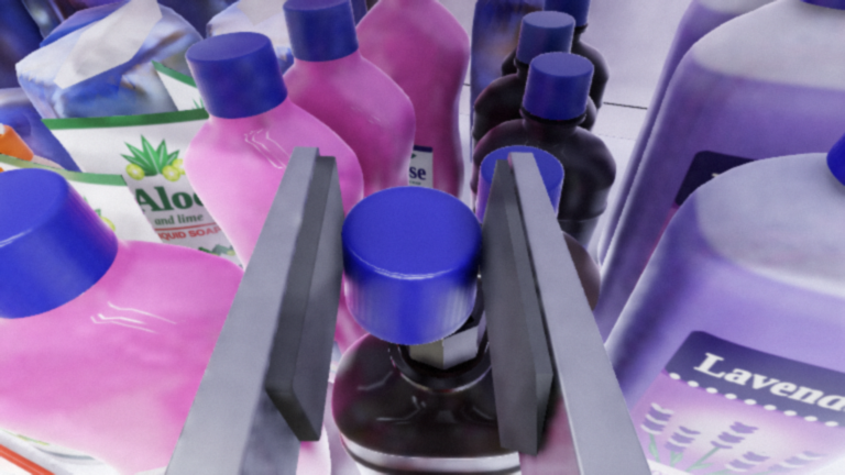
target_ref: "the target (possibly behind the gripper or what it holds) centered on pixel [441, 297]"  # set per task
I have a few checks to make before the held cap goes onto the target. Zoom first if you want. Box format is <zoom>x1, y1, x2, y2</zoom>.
<zoom>300, 150, 600, 450</zoom>
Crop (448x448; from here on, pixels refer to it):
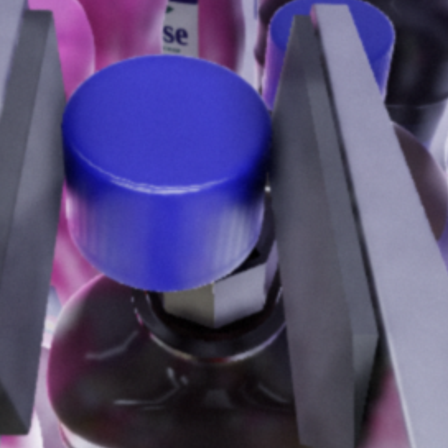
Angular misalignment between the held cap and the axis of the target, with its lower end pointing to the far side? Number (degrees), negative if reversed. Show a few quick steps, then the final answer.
If it were straight, the held cap would be seen about 38° from end-on
It's seen about 40° from end-on
Its rear end leans 40 - 38 = 2° to the far side, so its lower end points to the near side
=> -2
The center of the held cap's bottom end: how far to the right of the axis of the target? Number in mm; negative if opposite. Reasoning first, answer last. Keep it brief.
Lower end at (165, 209), target at (211, 220)
Gap along the axis ≈ 10.4 mm
Pushed straight on, it lands at (169, 249)
Its miss has a component of 44.1 px left
Scale that way ≈ 6.18 px/mm
Offset = 44.1 / 6.18 = 7.1 mm
=> -7.1
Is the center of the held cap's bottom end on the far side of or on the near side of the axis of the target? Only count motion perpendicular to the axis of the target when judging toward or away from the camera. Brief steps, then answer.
Lower end at (165, 209), target at (211, 220)
Gap along the axis ≈ 10.4 mm
Pushed straight on, it lands at (169, 249)
Its miss has a component of 26.7 px to the near side
Scale that way ≈ 5.05 px/mm
Offset = 26.7 / 5.05 = 5.3 mm
=> near side
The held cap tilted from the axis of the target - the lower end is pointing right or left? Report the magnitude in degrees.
left, 5 degrees
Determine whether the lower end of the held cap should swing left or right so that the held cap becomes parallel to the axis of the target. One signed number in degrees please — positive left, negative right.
-5
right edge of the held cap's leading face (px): (261, 208)
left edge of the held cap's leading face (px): (67, 209)
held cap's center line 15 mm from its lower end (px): (167, 135)
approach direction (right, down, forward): [0.04, 0.71, 0.70]
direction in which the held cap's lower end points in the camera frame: [-0.04, 0.73, 0.68]
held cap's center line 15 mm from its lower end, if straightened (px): (158, 137)
